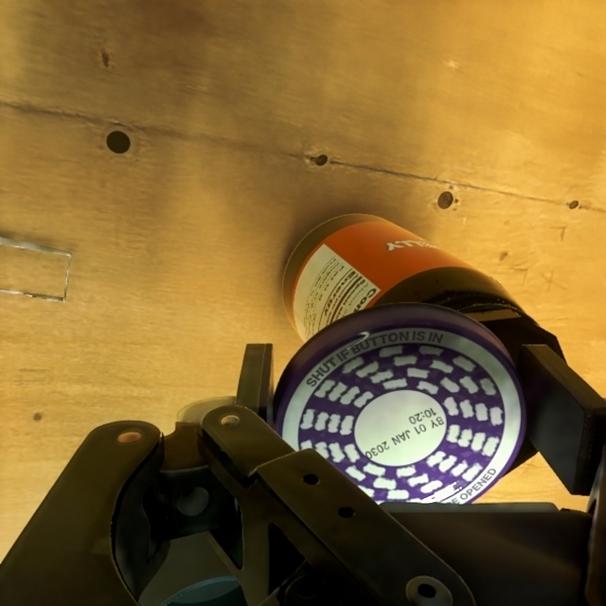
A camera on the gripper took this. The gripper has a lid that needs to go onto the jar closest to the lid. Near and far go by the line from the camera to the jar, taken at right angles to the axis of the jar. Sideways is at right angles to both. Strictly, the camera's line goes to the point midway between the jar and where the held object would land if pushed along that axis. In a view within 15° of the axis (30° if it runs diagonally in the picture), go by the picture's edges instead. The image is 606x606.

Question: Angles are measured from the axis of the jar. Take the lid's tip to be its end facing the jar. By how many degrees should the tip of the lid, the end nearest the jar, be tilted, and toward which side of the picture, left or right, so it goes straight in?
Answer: 13° to the left
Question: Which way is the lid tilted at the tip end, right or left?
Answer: Right
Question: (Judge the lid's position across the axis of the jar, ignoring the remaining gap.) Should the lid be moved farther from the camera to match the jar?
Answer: Yes
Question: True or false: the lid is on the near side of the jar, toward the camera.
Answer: True
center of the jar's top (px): [487, 405]
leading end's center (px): [395, 413]
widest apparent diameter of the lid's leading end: 250 px
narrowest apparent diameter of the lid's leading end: 202 px
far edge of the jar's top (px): [534, 455]
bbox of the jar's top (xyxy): [401, 316, 568, 487]
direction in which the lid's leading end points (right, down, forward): [-0.04, -0.43, 0.90]
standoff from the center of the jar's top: 14.0 mm
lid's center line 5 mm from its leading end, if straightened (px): [403, 422]
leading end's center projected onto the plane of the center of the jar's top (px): [375, 389]
